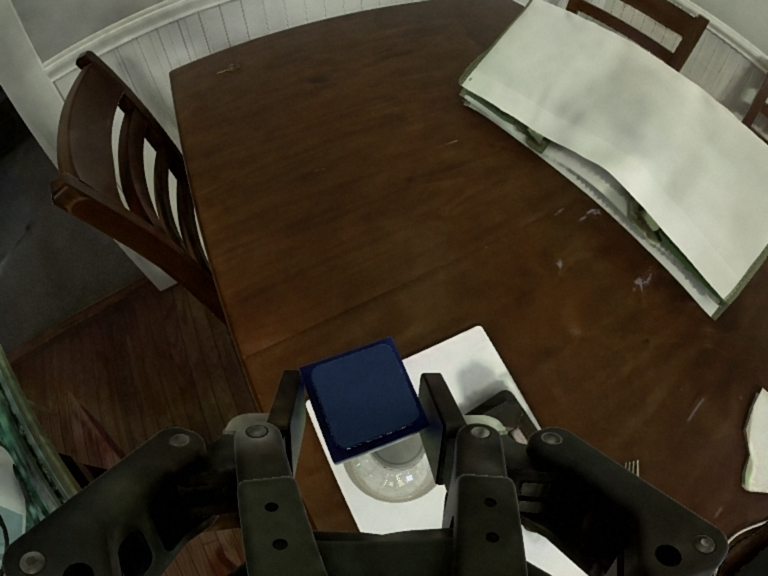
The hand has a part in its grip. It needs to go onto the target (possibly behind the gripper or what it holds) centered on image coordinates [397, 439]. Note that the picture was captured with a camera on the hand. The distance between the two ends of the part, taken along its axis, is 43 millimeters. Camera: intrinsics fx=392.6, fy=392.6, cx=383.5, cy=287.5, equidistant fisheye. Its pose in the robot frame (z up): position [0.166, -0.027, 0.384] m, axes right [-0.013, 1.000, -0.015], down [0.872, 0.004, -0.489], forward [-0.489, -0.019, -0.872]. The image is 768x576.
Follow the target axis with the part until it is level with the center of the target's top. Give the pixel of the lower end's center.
(362, 425)
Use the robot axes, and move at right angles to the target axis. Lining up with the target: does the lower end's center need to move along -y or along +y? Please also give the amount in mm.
16 mm +y
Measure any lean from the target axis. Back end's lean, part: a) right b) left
a
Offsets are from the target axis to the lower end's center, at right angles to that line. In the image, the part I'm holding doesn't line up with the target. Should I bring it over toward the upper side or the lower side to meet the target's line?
lower
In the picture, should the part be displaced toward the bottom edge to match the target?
Yes
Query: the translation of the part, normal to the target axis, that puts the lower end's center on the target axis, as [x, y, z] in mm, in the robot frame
[6.2, 16.1, 0.0]
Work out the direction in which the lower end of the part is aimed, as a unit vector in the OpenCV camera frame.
[-0.10, 0.45, 0.88]
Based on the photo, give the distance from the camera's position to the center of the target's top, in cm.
18.4 cm
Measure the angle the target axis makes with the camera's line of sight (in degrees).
7.3
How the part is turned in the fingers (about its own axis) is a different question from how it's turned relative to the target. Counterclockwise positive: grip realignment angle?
-21.4°
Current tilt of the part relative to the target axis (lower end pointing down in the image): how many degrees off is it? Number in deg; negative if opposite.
-2.1
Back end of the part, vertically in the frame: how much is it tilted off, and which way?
2.1°, down
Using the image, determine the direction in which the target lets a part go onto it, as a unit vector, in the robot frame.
[0.00, 0.00, -1.00]
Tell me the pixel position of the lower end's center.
(358, 415)
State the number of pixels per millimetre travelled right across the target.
2.2
